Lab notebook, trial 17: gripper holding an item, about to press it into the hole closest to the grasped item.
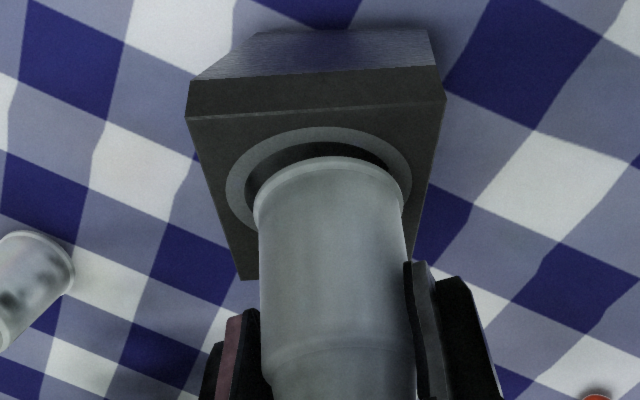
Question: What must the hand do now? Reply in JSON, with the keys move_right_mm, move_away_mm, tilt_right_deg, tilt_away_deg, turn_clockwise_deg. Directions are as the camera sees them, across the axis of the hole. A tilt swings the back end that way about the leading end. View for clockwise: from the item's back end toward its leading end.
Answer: {"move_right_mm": -2.4, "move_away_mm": 0.9, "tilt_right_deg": 0, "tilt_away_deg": 3, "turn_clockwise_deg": 0}
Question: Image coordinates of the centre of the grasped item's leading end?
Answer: [328, 208]
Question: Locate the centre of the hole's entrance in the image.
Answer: [319, 193]
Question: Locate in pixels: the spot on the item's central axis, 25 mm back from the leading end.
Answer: [334, 278]
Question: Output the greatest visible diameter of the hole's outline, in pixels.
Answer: 149
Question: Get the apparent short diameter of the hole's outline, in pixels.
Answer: 93
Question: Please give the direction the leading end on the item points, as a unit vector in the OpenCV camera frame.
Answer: [-0.06, -0.76, 0.65]
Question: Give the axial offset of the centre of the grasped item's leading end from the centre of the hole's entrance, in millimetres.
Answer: 6.7
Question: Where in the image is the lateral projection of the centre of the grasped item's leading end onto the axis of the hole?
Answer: [320, 211]
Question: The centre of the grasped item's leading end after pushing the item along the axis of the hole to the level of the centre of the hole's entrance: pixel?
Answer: [326, 191]
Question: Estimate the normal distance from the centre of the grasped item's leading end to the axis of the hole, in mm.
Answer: 2.5
